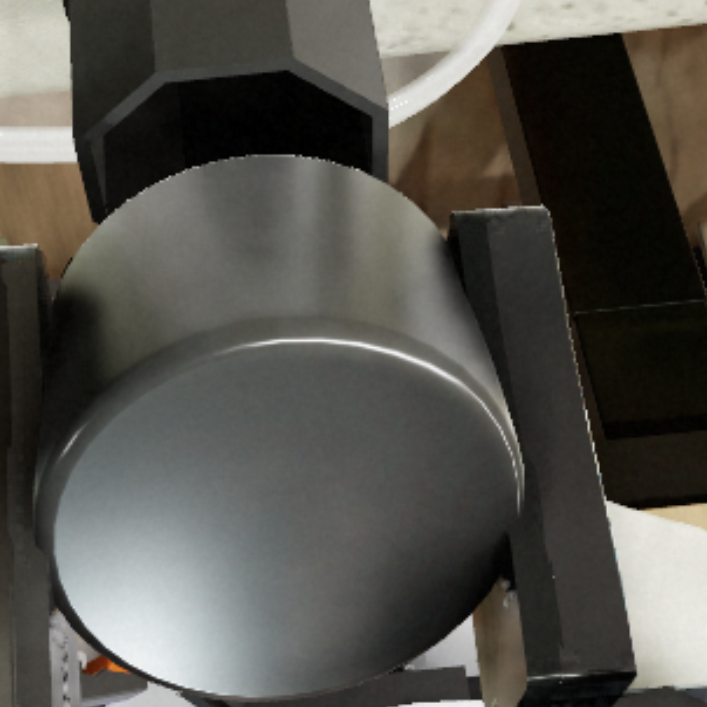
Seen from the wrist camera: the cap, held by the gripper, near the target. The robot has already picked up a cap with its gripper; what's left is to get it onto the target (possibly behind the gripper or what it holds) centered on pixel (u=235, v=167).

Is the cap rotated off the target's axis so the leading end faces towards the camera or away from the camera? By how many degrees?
Away, 25°
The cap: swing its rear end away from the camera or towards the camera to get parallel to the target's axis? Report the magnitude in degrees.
Away, 25°
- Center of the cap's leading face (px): x=259, y=338
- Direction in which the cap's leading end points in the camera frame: [-0.09, -0.51, 0.86]
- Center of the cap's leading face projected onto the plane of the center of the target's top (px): x=240, y=167
